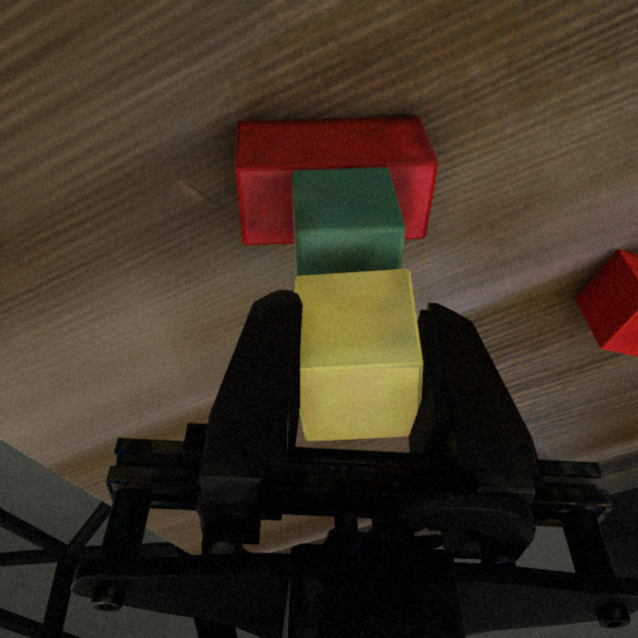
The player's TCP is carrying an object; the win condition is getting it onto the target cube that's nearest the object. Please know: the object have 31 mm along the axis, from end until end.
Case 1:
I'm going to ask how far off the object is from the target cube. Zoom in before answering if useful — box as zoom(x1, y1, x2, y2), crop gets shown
zoom(210, 170, 490, 450)
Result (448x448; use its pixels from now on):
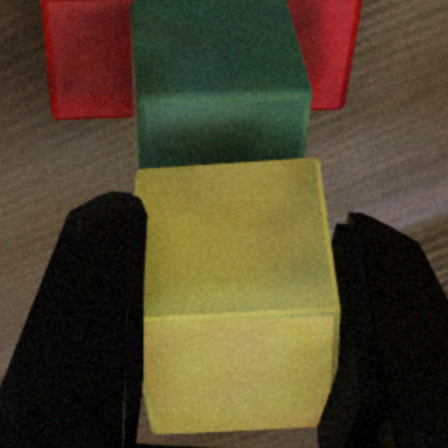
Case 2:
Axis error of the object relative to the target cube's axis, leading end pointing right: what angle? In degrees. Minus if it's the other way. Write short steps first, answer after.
Leading end at [231, 225]
30 mm back along its center line: [238, 374]
If it were straight, that would be at [254, 371]
The difference has a component of 16.9 px left
At about 6.9 px/mm, that's 16.9 / 6.9 = 2.4 mm
Its rear end leans asin(2.4 / 30) = 5° that way, so its leading end points right
Answer: 5
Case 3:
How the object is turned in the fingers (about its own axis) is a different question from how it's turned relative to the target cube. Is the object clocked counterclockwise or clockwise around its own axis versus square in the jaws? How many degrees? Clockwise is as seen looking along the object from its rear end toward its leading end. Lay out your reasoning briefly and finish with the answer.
Across its leading end, its midline runs from [145, 230] to [317, 220]
Square in the fingers, that would run from [145, 219] to [316, 230]
So it's rolled about 10° counterclockwise
Answer: 10° counterclockwise
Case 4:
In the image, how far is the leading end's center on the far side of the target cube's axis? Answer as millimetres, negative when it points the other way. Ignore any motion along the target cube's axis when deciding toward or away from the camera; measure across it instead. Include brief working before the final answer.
Leading end at [231, 225], target cube at [222, 163]
Gap along the axis ≈ 11.7 mm
Pushed straight on, it lands at [223, 178]
Its miss has a component of 14.4 px away from the camera
Scale that way ≈ 4.29 px/mm
Offset = 14.4 / 4.29 = 3.4 mm
Answer: 3.4
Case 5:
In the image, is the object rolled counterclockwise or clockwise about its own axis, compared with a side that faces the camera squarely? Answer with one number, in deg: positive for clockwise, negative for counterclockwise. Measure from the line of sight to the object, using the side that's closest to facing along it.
-1
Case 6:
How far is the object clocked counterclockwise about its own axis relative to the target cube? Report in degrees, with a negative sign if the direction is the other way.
6
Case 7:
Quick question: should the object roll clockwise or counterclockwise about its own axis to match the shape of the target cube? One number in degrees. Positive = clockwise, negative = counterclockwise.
6
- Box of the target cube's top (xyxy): [136, 91, 315, 228]
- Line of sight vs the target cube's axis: 42°
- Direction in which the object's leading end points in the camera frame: [0.01, -0.73, 0.68]
